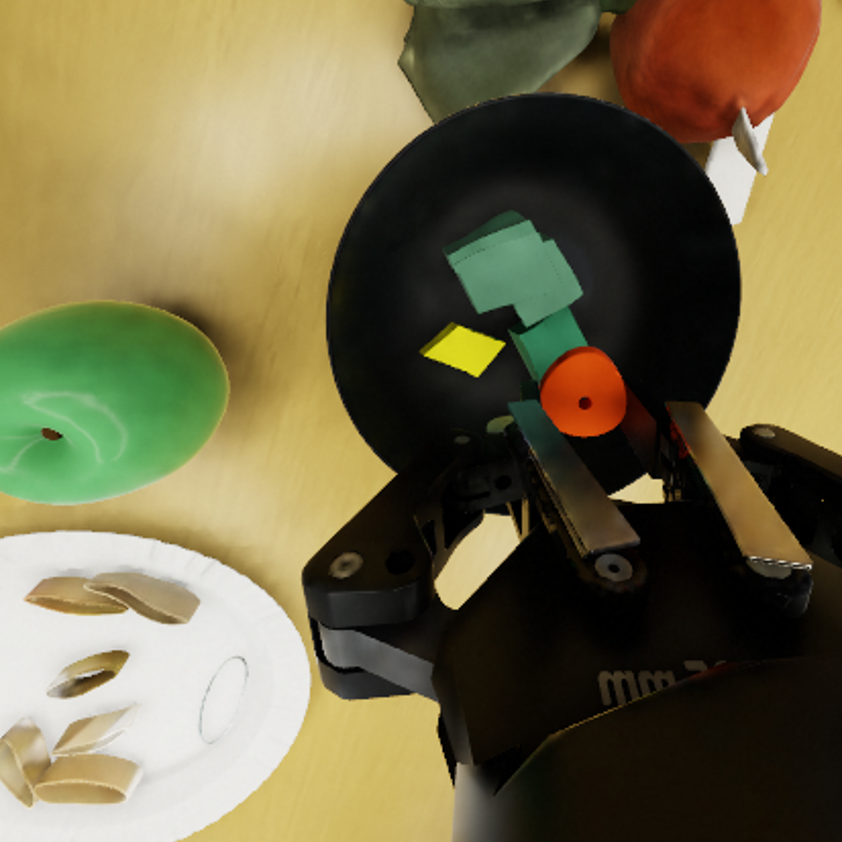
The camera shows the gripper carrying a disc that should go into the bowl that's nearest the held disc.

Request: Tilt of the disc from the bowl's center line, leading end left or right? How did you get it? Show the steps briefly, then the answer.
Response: Leading end at x=579, y=387
10 mm back along its center line: x=584, y=400
If it were straight, that would be at x=589, y=397
The difference has a component of 4.5 px left
At about 2.47 px/mm, that's 4.5 / 2.47 = 1.8 mm
Its tail end leans asin(1.8 / 10) = 10° that way, so its leading end points right
Final answer: right
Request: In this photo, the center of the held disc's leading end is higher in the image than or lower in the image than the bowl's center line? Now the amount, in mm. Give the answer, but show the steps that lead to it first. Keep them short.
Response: Leading end at x=579, y=387, bowl at x=552, y=332
Gap along the axis ≈ 5.3 mm
Pushed straight in, it lands at x=574, y=383
Its miss has a component of 52.0 px down in the image
Scale that way ≈ 2.34 px/mm
Offset = 52.0 / 2.34 = 22.2 mm
Final answer: 22.2 mm lower
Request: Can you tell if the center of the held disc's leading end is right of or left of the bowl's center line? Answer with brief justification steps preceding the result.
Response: Leading end at x=579, y=387, bowl at x=552, y=332
Gap along the axis ≈ 5.3 mm
Pushed straight in, it lands at x=574, y=383
Its miss has a component of 24.3 px right
Scale that way ≈ 2.33 px/mm
Offset = 24.3 / 2.33 = 10.4 mm
Final answer: right
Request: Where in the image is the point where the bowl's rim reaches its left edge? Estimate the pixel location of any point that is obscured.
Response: x=331, y=343
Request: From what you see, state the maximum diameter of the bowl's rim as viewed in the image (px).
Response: 426
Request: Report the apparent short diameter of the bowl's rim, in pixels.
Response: 392
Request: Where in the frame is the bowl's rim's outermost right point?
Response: x=736, y=323
